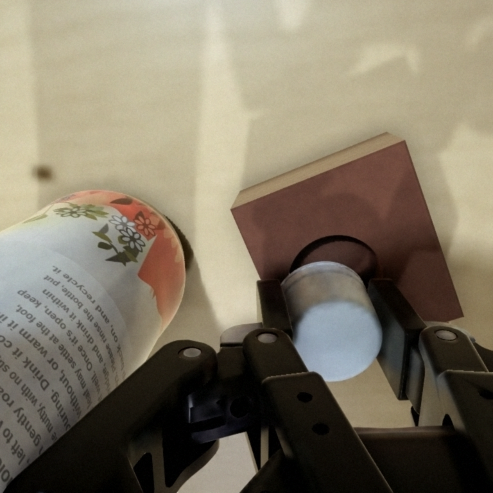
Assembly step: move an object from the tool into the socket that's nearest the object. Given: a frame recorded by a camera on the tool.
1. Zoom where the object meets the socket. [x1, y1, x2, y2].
[220, 190, 420, 390]
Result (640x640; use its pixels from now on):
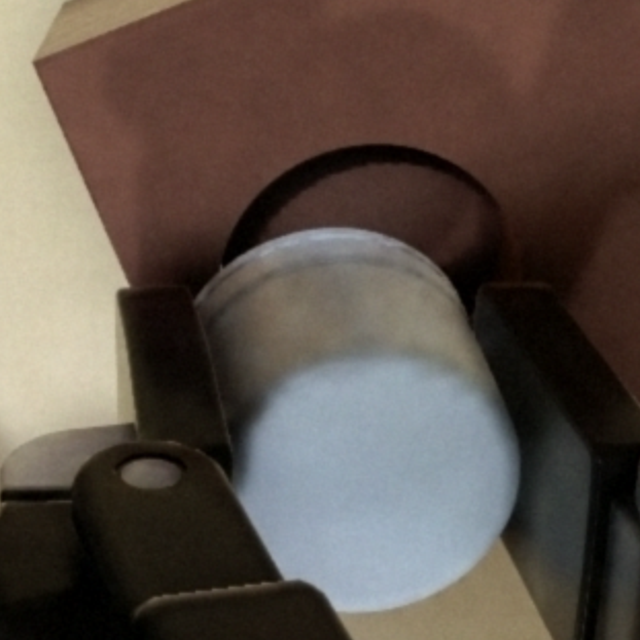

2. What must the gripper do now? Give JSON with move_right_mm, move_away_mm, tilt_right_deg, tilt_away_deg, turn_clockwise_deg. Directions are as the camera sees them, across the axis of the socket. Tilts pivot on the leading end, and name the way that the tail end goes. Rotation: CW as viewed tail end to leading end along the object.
{"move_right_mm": 6.5, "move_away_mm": -4.7, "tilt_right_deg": -5, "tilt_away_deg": -7, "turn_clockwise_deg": 0}

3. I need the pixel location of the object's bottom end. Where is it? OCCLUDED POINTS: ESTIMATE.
(319, 359)

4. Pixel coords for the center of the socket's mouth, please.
(368, 285)

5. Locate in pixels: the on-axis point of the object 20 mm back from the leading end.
(354, 462)

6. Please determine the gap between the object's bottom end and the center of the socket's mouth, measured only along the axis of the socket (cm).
0.69 cm

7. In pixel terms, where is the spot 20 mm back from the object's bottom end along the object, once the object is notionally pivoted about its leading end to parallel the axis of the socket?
(330, 442)
